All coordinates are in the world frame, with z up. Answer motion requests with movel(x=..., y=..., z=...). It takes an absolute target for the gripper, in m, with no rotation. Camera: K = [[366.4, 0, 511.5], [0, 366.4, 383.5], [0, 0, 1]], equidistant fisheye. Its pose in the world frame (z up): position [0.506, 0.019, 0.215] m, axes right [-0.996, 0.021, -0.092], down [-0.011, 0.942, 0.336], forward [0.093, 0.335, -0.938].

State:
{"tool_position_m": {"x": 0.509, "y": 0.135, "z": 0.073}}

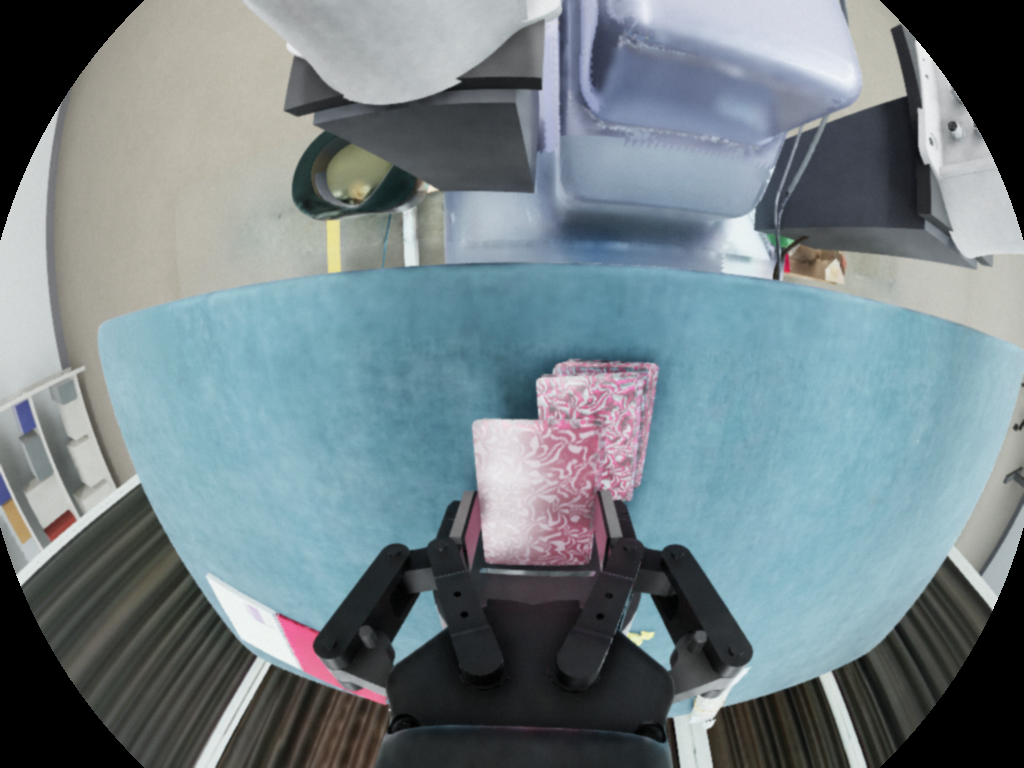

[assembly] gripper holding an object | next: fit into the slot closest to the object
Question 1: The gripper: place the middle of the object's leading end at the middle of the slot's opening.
movel(x=0.509, y=0.138, z=0.077)
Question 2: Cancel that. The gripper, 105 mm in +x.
movel(x=0.614, y=0.135, z=0.073)
